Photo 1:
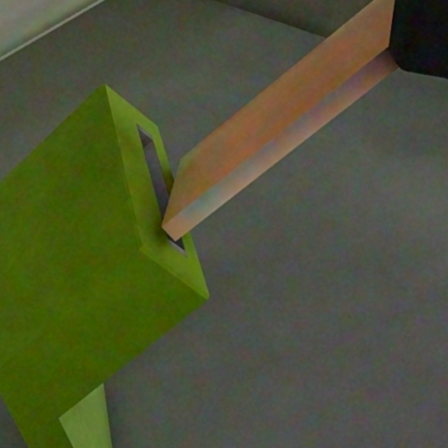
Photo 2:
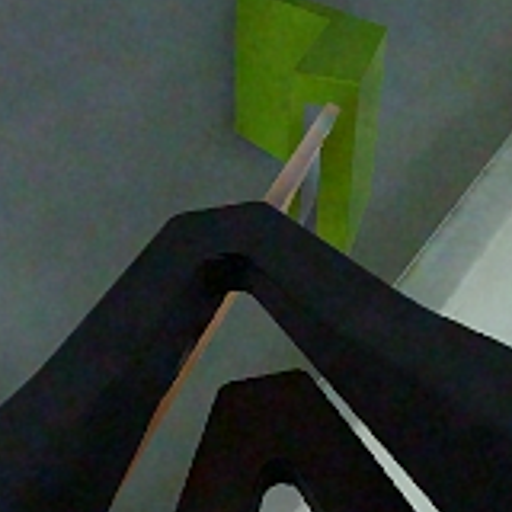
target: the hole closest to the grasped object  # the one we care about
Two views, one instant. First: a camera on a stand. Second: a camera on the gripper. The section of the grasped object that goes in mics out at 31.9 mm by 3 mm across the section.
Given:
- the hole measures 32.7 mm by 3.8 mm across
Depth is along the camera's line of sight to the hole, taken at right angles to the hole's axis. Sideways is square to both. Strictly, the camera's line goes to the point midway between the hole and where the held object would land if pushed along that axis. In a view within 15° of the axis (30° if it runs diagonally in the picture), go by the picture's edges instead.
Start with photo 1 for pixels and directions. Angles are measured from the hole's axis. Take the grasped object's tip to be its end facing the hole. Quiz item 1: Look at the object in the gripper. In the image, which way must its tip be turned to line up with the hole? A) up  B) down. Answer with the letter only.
B

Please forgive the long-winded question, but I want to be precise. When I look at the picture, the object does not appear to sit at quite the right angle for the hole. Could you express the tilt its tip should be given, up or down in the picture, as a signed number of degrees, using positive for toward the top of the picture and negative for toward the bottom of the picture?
-2°

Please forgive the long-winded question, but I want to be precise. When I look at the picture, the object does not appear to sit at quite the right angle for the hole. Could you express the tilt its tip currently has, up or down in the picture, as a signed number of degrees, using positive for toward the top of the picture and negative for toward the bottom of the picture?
+2°

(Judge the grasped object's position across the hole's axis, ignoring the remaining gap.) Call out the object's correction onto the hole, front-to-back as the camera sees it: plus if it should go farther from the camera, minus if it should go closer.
+3.9 mm

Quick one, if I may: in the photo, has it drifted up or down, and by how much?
Down, 3.4 mm

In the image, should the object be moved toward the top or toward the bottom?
Top

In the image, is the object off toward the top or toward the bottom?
Bottom
